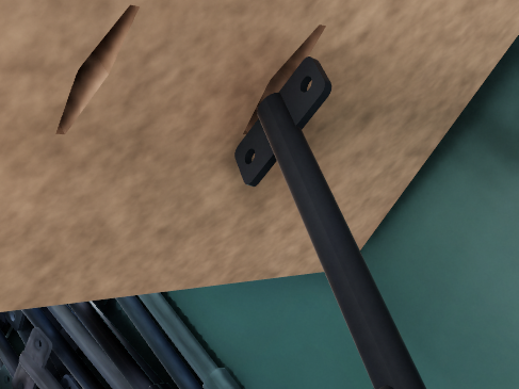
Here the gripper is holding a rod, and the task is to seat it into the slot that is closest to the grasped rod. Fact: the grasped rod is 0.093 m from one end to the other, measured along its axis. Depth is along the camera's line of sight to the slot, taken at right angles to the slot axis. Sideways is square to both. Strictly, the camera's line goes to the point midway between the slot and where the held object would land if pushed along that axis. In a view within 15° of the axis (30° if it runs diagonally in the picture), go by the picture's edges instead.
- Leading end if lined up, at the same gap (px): (290, 91)
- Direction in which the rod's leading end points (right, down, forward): [-0.12, -0.58, 0.81]
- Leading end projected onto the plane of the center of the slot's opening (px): (262, 94)
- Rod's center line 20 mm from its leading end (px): (318, 209)
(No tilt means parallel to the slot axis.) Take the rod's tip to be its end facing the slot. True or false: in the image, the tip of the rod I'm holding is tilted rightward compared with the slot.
True
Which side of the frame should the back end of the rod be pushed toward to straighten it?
Right
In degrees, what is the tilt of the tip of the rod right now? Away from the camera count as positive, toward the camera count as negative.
+15.9°
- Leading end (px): (270, 104)
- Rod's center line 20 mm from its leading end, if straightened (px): (363, 211)
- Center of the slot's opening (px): (281, 81)
